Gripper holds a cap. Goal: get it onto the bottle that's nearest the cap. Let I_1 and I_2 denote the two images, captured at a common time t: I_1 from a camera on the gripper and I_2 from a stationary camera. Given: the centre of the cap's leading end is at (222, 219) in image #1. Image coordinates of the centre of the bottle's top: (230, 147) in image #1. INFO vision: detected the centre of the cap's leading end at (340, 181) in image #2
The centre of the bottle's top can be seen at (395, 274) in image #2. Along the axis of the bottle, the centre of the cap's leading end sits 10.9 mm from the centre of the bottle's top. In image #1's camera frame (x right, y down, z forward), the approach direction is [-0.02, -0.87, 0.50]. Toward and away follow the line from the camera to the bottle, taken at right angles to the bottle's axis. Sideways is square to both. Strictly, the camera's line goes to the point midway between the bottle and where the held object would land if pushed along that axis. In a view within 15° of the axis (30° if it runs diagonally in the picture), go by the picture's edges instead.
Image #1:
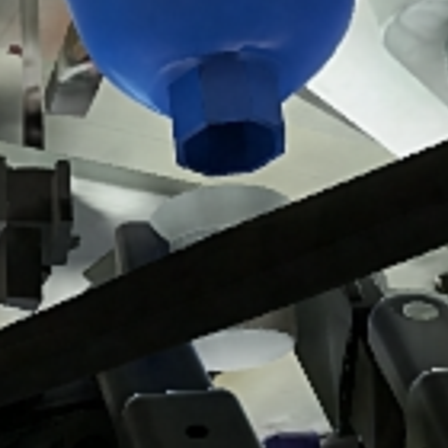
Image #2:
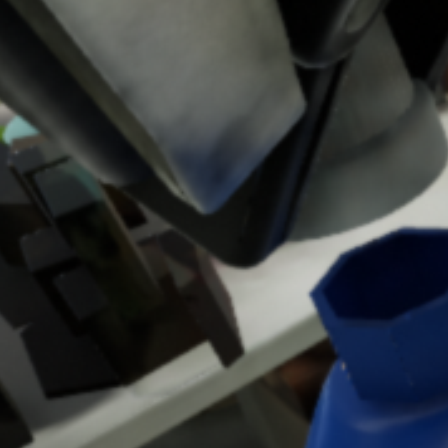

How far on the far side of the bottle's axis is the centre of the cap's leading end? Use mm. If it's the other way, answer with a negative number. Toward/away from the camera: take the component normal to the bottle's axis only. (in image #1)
4.2
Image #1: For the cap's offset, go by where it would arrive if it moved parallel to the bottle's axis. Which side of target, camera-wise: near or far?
Far.
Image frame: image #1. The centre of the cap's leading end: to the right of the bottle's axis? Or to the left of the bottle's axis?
left
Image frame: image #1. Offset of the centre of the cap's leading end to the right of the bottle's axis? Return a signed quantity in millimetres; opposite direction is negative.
-2.9
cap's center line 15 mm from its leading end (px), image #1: (232, 302)
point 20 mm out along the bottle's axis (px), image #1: (245, 255)
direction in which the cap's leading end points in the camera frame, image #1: [-0.02, -0.87, 0.49]
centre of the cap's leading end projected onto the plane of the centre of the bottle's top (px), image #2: (372, 260)
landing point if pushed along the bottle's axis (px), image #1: (215, 162)
